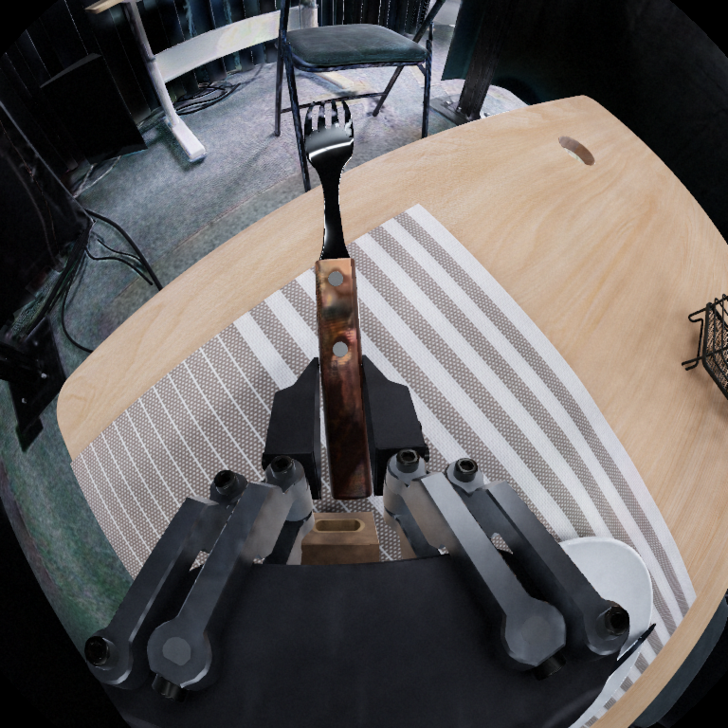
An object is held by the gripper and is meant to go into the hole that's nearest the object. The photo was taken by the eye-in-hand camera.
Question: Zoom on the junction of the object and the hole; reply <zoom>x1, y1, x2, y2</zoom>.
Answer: <zoom>220, 350, 460, 590</zoom>
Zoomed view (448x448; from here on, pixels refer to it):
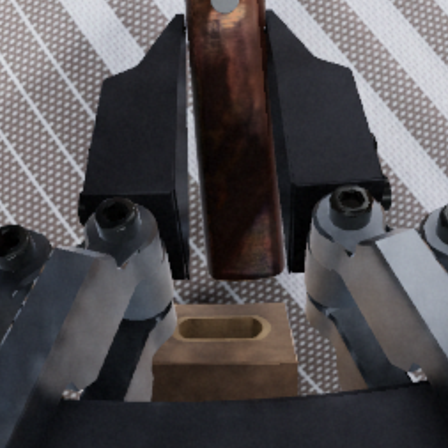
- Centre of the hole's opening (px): (220, 328)
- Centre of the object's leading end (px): (246, 276)
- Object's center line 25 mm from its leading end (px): (238, 175)
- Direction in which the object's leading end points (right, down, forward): [0.06, 1.00, 0.07]
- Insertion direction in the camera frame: [0.01, 1.00, -0.02]
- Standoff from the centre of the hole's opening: 9.3 mm
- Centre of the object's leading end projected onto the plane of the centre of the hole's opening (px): (247, 311)
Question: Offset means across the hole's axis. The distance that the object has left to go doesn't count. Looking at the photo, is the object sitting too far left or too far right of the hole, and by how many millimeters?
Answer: Too far right, 6.4 mm
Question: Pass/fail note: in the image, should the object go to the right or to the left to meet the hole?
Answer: To the left
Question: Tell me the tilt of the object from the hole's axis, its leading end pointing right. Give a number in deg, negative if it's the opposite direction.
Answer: +3
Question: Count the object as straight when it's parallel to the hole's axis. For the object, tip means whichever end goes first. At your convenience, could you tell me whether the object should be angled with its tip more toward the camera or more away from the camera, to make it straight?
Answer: Toward
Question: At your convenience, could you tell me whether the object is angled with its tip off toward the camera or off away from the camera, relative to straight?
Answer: Away
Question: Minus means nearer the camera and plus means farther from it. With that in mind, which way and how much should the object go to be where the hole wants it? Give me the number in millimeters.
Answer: -8.4 mm
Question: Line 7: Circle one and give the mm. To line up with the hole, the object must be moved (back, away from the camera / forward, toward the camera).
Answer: Forward, toward the camera, 8.4 mm
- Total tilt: 6°
